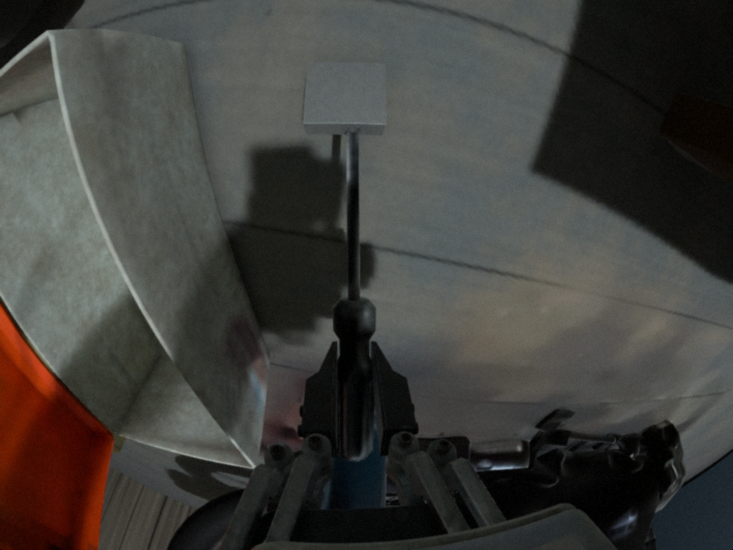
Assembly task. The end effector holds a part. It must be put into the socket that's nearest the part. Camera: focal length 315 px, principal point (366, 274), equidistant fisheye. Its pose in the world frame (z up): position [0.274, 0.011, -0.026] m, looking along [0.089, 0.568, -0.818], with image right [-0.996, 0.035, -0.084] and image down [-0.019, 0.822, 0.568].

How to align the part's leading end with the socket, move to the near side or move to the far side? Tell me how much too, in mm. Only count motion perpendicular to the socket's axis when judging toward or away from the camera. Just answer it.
far side, 2.1 mm
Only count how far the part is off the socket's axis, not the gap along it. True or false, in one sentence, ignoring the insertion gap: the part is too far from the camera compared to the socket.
False, it is not too far from the camera.
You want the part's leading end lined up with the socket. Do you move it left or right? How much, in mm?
right, 0.1 mm
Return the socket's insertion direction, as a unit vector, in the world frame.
[0.00, -0.87, -0.50]
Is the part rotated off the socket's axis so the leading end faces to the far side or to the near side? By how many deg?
near side, 4°
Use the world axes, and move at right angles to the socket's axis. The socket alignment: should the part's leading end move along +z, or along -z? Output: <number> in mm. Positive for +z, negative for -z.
-1.8
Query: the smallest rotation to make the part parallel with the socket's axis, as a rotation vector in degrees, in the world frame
[4, 0, 0]
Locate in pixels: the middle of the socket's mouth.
(353, 129)
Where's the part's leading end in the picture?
(352, 132)
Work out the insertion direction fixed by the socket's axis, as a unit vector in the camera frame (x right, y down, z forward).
[0.01, -1.00, -0.09]
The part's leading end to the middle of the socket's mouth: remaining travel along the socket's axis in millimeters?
2.0 mm
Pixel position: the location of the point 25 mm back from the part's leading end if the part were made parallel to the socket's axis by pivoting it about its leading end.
(351, 183)
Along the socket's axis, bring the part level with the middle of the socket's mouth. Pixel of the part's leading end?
(352, 128)
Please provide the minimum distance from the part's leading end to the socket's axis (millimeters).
2.1 mm
